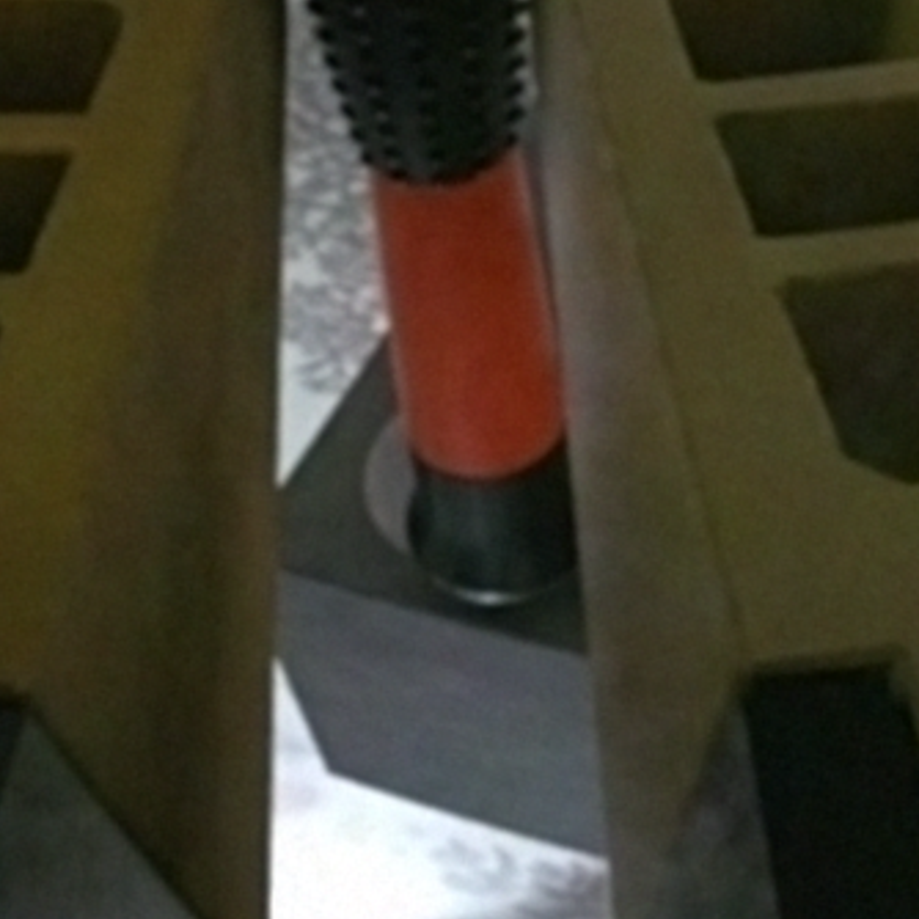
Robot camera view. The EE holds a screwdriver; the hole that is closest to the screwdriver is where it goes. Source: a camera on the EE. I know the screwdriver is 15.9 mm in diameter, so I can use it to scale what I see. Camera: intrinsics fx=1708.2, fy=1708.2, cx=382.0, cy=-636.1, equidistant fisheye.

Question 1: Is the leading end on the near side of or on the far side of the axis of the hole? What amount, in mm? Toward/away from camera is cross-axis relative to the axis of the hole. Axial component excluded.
near side, 8.4 mm
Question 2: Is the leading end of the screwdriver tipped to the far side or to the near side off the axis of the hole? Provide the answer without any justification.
far side
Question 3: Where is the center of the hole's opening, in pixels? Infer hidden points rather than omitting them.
(502, 467)
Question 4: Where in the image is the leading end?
(504, 528)
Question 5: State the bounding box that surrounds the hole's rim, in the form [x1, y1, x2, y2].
[379, 377, 628, 564]
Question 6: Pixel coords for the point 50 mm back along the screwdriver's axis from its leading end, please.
(434, 116)
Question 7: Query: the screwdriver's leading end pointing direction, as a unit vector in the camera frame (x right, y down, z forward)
[0.13, 0.94, 0.31]
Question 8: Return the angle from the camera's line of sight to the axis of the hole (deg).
38 deg
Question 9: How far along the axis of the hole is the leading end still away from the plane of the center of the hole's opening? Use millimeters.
2.1 mm
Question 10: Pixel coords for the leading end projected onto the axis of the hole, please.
(499, 453)
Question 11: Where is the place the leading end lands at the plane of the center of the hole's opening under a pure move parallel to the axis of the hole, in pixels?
(507, 542)
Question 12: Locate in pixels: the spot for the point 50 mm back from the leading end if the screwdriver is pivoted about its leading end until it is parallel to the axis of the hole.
(405, 88)
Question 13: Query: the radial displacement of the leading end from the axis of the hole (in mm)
8.5 mm
